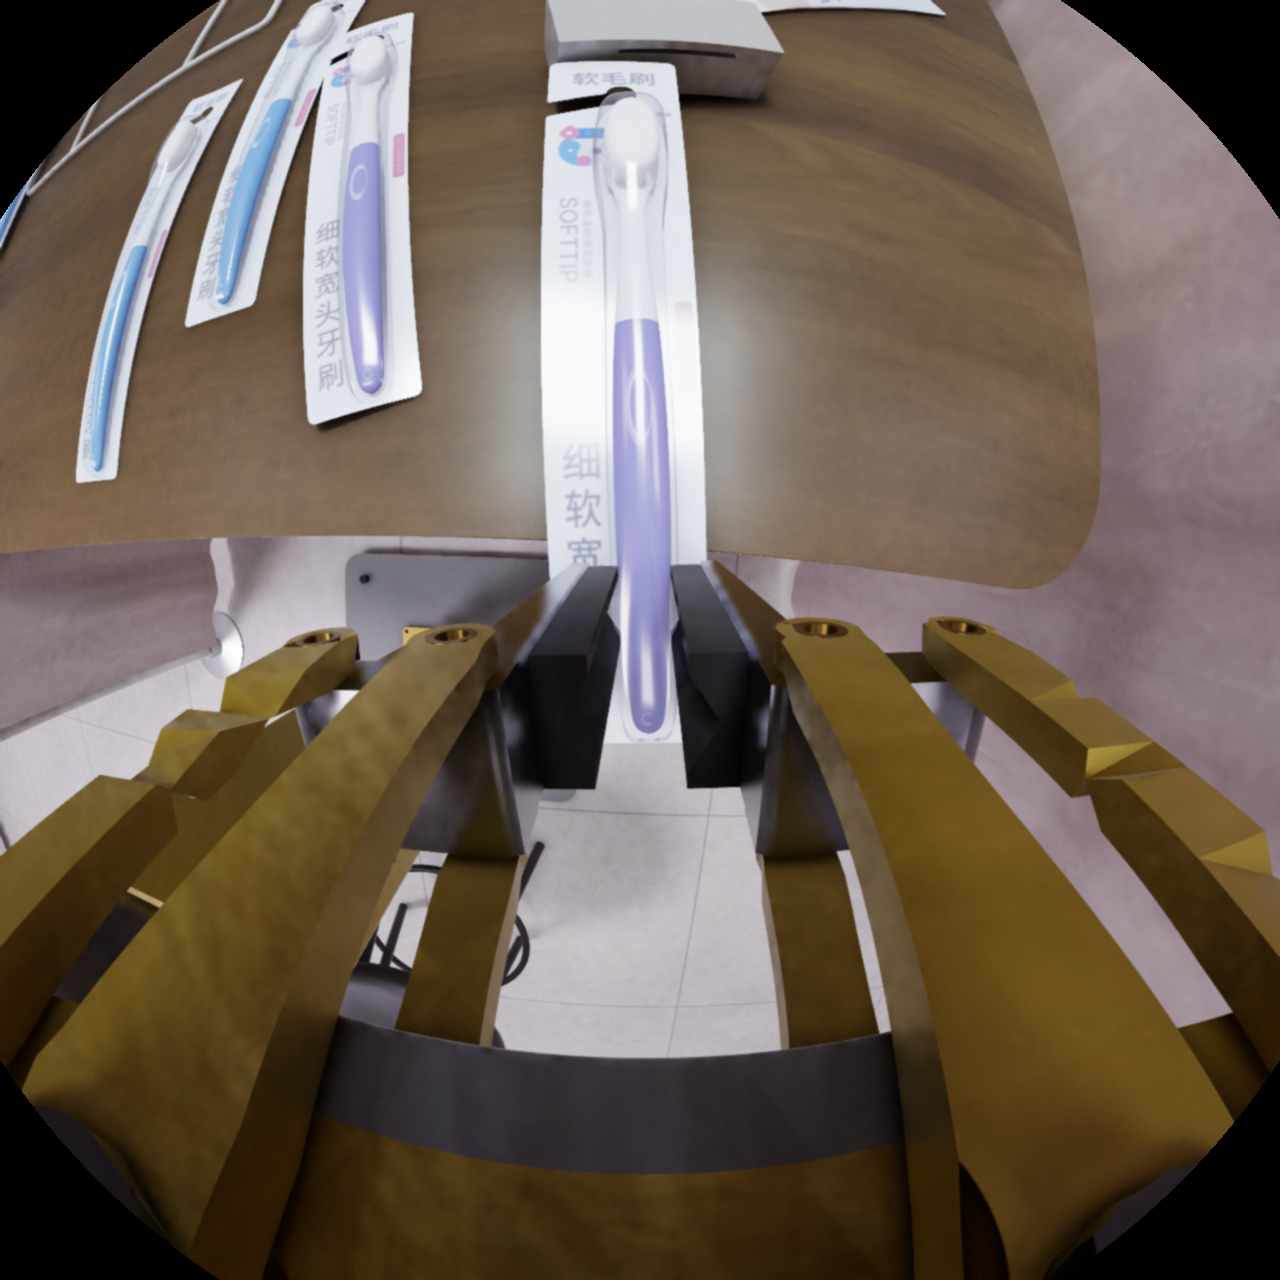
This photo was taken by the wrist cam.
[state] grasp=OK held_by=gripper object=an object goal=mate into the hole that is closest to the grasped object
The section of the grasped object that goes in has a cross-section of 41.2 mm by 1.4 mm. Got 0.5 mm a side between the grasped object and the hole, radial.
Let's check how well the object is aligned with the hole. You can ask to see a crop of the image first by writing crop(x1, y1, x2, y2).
crop(350, 0, 910, 560)
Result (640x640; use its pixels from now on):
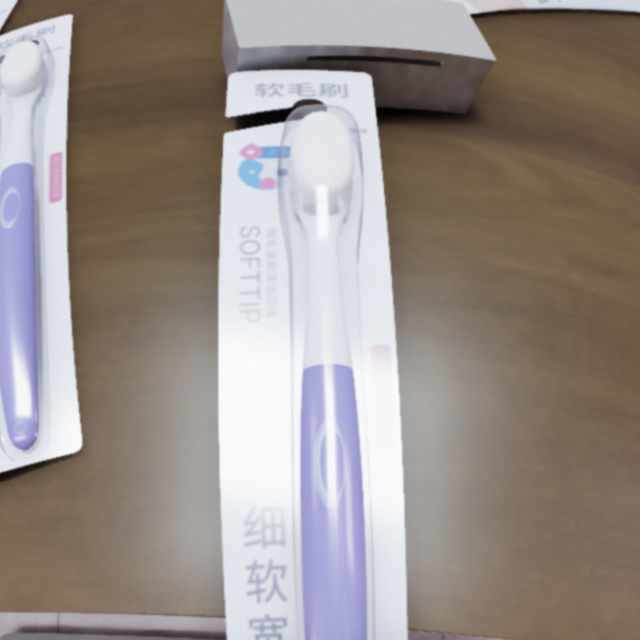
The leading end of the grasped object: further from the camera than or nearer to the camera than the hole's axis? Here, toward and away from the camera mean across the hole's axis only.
Nearer
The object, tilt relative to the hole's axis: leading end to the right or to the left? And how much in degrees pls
Right, 8.9°
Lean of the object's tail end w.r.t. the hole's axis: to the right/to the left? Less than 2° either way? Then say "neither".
Left
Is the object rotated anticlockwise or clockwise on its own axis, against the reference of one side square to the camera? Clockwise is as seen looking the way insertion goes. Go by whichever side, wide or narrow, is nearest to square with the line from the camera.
Clockwise
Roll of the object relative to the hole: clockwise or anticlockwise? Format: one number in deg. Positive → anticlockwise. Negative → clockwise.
4.7
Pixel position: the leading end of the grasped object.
(299, 70)
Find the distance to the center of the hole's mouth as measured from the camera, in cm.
22.1 cm
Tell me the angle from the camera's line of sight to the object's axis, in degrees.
40.5°
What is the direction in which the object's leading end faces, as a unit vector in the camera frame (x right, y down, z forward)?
[-0.04, -0.97, -0.23]
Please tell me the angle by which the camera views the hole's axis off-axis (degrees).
40.5°
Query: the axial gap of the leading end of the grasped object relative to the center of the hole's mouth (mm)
3.7 mm
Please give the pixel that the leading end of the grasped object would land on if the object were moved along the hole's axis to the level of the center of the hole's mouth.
(297, 64)
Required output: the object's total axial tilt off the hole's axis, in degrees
8.9°
